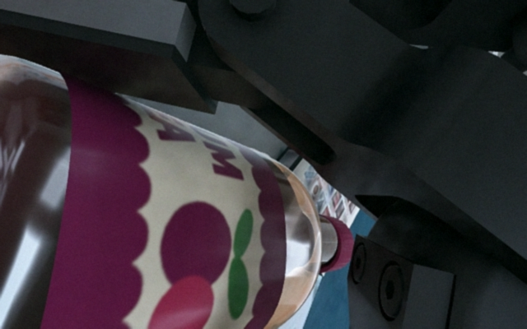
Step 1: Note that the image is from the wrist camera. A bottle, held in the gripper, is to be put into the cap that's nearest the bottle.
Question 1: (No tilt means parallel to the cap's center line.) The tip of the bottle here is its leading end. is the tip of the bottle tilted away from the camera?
yes

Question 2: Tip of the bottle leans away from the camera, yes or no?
Yes

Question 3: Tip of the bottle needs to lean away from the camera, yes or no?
No

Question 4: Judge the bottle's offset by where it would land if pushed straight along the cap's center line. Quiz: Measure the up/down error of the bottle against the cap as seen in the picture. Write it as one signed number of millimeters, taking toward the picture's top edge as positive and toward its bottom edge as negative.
+2 mm

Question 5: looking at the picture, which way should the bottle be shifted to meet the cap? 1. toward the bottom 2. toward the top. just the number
1

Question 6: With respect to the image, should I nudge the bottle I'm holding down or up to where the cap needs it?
down

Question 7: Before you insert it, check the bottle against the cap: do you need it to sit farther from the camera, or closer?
Farther

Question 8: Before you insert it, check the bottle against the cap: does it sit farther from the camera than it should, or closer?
Closer
